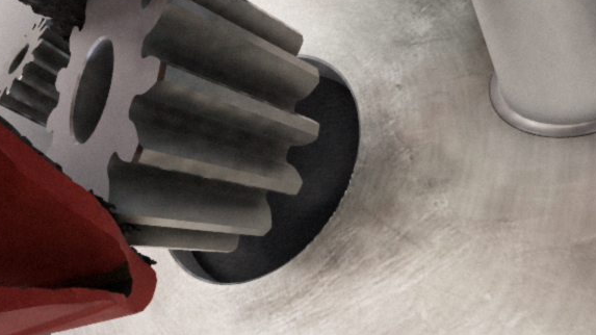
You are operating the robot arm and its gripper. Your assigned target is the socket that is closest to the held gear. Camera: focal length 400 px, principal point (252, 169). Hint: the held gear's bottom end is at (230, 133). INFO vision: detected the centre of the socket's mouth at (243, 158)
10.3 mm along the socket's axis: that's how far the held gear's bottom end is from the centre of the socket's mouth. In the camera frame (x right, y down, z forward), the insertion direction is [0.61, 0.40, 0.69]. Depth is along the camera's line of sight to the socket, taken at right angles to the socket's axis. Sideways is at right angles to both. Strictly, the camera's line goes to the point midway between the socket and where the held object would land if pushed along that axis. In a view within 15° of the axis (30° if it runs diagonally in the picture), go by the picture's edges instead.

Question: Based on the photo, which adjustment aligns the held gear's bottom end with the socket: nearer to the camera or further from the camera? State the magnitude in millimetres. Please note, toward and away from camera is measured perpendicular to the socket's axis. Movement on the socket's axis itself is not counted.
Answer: Further, 5 mm
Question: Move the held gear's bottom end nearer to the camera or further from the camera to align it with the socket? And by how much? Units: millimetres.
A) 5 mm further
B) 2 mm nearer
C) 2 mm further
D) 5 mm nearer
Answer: A
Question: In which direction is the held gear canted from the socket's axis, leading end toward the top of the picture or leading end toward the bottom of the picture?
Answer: Up
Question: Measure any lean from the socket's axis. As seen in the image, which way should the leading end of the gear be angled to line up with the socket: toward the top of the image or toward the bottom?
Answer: bottom
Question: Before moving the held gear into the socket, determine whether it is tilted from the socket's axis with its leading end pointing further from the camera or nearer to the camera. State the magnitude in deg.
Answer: Nearer, 1°
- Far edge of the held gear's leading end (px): (182, 101)
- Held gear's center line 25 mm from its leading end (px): (92, 91)
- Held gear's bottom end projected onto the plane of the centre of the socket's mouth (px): (263, 157)
